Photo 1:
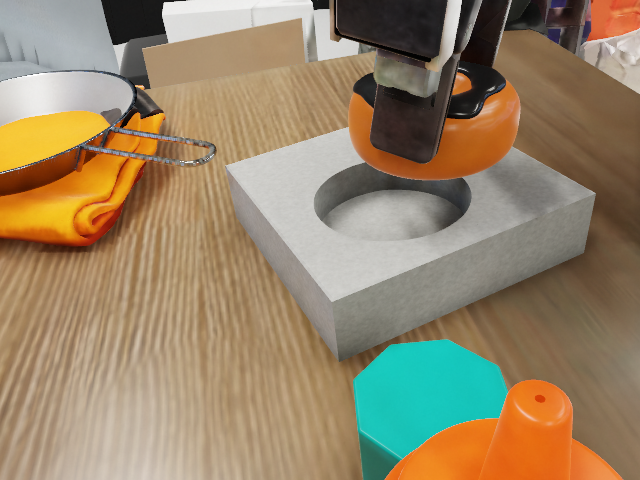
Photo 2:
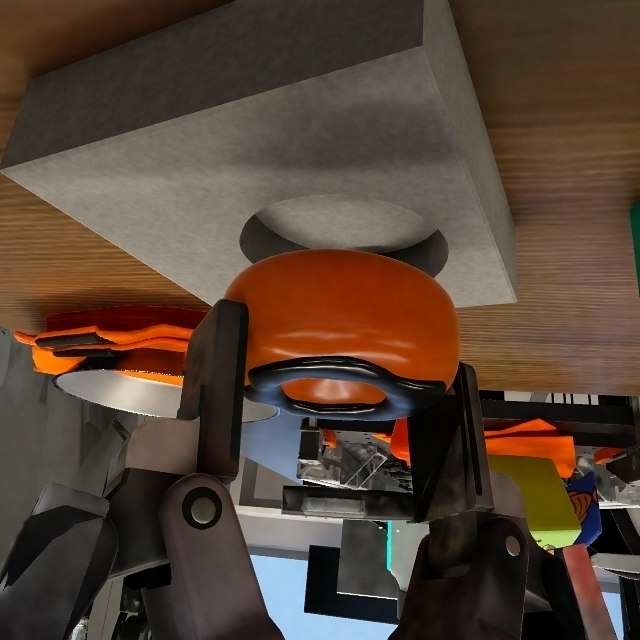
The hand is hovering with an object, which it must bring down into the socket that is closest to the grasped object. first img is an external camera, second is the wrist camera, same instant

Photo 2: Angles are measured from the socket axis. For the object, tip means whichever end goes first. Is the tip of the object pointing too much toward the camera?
No
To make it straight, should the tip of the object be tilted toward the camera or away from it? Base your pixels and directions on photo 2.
The tip should be tilted 1.7° toward the camera.
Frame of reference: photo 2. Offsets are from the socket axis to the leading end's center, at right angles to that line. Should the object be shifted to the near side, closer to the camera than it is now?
No
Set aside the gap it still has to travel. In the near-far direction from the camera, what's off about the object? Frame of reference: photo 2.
It's too near the camera.
